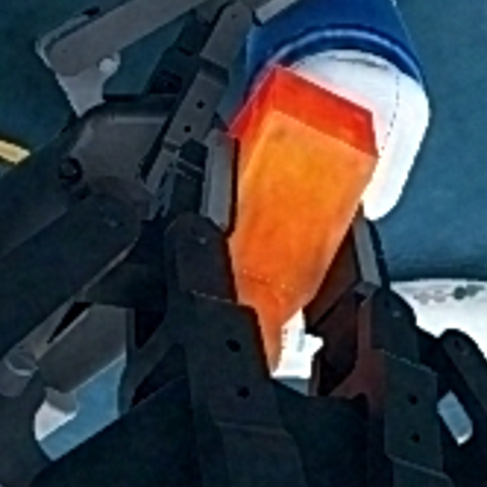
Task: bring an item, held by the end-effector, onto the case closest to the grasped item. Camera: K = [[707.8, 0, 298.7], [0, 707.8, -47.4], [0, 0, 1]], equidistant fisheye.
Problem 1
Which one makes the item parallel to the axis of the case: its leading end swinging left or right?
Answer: left
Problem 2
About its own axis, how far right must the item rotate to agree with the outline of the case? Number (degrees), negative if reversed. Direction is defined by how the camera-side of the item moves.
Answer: -17
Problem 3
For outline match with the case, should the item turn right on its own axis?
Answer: no
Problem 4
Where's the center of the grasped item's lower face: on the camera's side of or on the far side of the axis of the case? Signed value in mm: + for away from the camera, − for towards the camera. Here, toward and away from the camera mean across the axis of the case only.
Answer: -11
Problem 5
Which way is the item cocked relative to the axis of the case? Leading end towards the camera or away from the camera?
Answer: towards
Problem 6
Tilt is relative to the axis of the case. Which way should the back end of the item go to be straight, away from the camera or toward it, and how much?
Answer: Toward the camera, 5 degrees.
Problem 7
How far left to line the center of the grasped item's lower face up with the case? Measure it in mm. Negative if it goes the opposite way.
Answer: -23
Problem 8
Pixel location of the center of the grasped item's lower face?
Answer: (265, 165)
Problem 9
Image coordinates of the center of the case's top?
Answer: (348, 163)
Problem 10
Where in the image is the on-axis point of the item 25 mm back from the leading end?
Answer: (262, 229)
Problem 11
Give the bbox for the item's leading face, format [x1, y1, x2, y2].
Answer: [170, 62, 373, 248]
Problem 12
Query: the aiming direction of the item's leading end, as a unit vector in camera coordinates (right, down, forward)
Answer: [-0.01, -0.39, 0.92]
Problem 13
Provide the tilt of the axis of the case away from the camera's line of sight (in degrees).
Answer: 36
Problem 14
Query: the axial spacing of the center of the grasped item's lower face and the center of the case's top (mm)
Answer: 11
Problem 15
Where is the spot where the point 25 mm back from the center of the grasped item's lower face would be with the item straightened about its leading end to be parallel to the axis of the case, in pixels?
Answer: (268, 223)
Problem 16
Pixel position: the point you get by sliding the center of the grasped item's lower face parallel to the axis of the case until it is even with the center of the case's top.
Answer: (265, 144)
